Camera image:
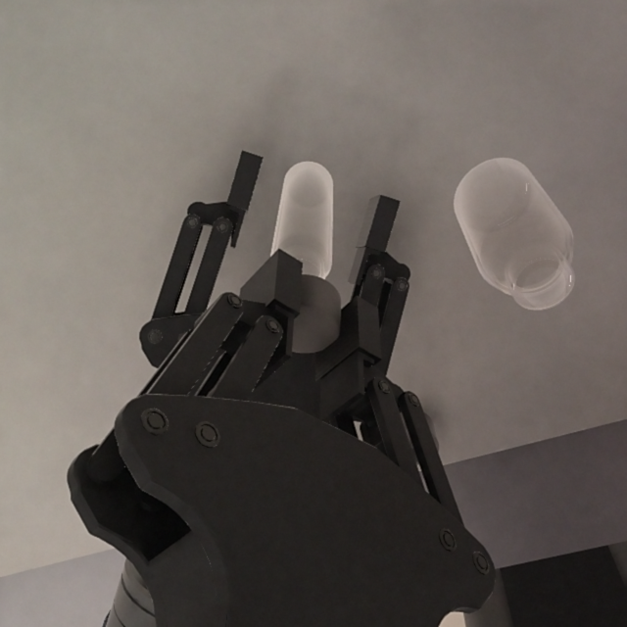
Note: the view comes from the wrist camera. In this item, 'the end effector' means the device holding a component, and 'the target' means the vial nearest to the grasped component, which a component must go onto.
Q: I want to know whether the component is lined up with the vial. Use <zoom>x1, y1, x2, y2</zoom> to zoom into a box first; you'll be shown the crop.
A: <zoom>230, 230, 380, 380</zoom>
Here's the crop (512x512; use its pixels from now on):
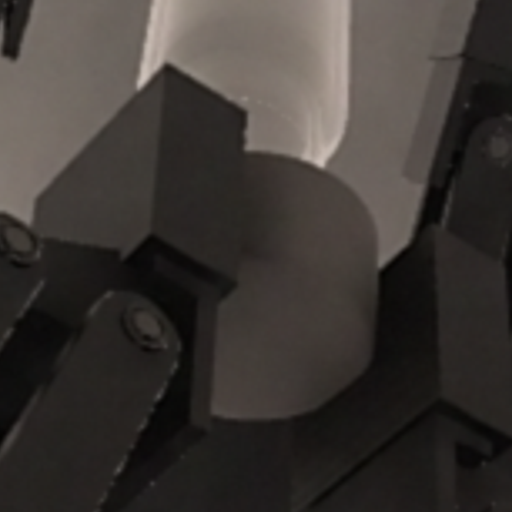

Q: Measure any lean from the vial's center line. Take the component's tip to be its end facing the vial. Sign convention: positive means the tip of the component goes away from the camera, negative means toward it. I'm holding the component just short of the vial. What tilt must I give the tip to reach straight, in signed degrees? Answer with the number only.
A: 14.5

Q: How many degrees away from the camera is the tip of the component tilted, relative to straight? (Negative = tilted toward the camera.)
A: -14.5°

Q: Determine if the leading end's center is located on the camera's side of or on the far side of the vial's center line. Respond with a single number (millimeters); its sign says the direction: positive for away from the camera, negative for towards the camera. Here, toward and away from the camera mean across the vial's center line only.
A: -5.0

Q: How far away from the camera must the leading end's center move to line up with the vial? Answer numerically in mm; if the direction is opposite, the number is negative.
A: 5.0

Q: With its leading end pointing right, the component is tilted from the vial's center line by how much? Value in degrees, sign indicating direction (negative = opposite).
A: 0.5

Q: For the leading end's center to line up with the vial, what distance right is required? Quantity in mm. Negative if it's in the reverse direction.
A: -2.2

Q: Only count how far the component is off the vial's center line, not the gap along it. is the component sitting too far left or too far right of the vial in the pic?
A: too far right

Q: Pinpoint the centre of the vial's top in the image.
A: (234, 174)

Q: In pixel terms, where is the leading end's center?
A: (255, 233)

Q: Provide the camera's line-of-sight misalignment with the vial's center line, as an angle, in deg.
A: 30.1

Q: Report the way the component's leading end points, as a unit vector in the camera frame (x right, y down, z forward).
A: [0.06, -0.73, 0.68]

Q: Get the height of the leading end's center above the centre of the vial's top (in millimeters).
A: 18.1

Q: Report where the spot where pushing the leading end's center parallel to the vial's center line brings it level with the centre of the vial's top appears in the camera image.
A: (263, 128)

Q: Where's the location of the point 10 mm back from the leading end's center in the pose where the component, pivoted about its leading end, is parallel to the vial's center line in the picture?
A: (250, 300)

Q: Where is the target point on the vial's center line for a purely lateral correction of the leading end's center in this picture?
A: (224, 282)
